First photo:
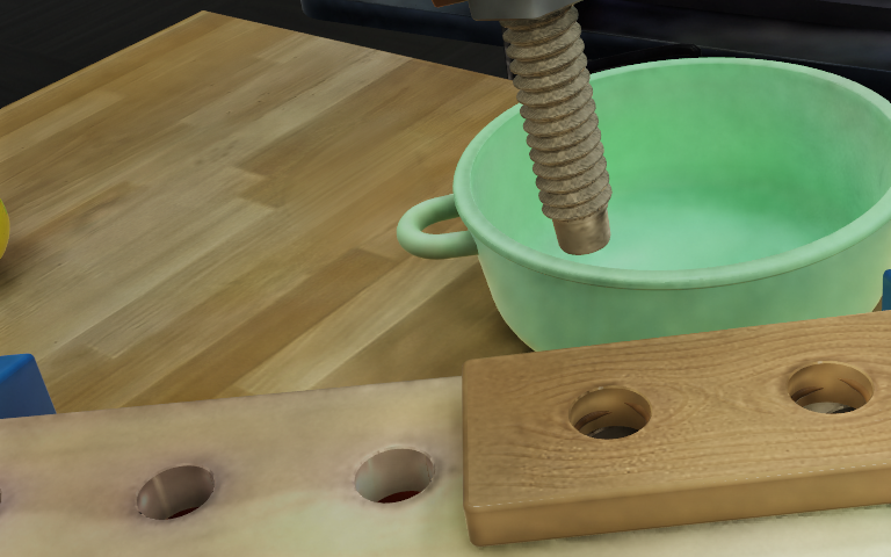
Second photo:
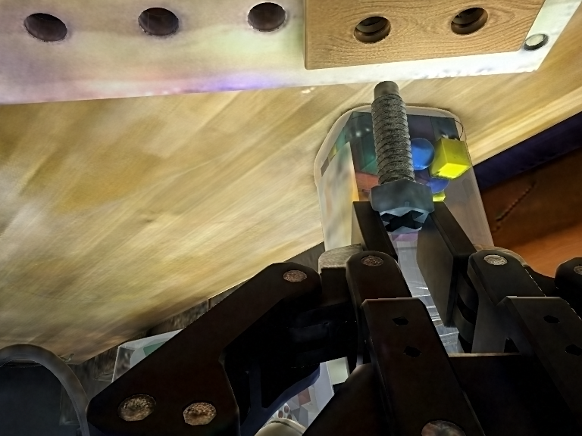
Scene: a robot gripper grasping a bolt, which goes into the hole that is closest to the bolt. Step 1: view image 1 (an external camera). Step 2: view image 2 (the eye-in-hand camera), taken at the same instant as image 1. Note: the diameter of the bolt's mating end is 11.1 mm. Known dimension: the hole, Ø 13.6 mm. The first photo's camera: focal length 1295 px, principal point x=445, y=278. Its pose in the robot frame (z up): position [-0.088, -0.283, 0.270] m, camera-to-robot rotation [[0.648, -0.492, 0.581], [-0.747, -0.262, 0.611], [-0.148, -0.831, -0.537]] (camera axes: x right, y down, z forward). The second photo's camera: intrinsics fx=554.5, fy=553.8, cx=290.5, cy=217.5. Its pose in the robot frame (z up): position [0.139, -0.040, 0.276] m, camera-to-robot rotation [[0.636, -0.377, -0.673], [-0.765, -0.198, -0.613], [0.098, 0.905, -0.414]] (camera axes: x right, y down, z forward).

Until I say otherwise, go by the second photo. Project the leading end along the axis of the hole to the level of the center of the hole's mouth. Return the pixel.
x=371, y=20

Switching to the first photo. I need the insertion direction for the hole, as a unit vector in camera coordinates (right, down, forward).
[0.15, 0.83, 0.54]

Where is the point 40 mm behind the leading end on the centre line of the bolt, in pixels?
x=535, y=7

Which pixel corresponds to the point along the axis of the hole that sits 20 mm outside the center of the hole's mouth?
x=600, y=315

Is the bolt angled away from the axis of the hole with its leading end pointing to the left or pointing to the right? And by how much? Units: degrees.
Right, 5.0 degrees

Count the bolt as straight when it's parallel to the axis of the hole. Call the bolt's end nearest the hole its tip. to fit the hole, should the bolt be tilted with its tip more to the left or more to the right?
left

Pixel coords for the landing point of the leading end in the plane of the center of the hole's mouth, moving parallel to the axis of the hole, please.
x=601, y=393

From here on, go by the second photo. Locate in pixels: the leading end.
x=385, y=87

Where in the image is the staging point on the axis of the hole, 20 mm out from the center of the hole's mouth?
x=381, y=73

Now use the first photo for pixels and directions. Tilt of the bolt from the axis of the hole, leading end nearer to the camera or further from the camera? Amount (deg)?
Nearer, 2.0 degrees

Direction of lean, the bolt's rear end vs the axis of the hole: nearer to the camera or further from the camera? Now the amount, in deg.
Further, 2.0 degrees

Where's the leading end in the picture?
x=585, y=243

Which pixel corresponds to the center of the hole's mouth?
x=610, y=411

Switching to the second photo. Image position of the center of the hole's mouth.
x=372, y=30

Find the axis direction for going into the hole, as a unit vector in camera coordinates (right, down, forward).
[-0.10, -0.90, 0.41]

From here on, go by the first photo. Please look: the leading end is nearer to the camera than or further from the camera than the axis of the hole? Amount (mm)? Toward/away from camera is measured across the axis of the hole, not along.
Further, 5.2 mm

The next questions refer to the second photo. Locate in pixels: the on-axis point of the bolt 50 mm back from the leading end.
x=400, y=219
